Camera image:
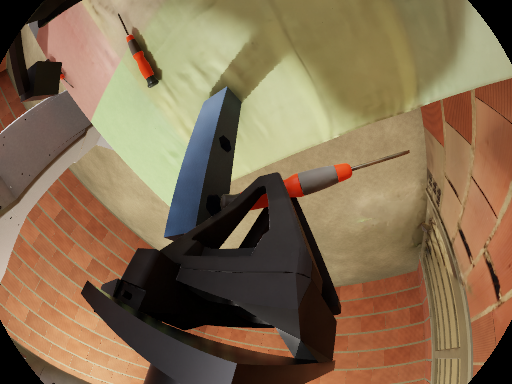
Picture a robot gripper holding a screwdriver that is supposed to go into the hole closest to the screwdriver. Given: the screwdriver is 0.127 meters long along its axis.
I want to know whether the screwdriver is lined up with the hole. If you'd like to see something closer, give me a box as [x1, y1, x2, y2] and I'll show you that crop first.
[170, 120, 310, 260]
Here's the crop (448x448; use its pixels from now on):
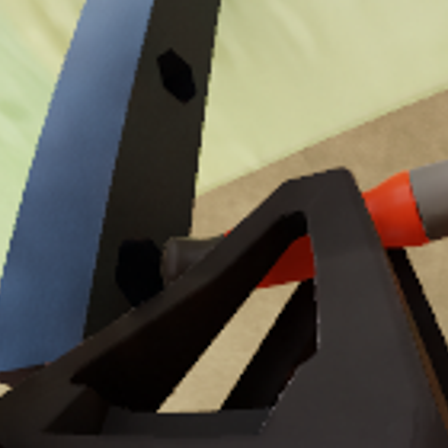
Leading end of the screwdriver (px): (175, 278)
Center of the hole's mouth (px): (145, 276)
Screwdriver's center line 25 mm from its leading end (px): (282, 246)
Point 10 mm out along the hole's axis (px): (179, 265)
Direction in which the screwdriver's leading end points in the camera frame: [-0.91, 0.28, 0.31]
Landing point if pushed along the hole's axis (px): (148, 286)
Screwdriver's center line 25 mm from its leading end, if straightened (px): (272, 250)

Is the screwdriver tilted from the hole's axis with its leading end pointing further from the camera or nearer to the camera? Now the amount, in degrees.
Nearer, 12°

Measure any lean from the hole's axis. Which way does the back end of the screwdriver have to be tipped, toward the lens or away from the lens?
Toward the lens

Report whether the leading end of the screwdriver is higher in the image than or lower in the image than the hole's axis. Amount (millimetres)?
Lower, 2.3 mm

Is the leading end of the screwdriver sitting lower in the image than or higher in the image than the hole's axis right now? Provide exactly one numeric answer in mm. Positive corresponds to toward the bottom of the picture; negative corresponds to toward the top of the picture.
+2.3
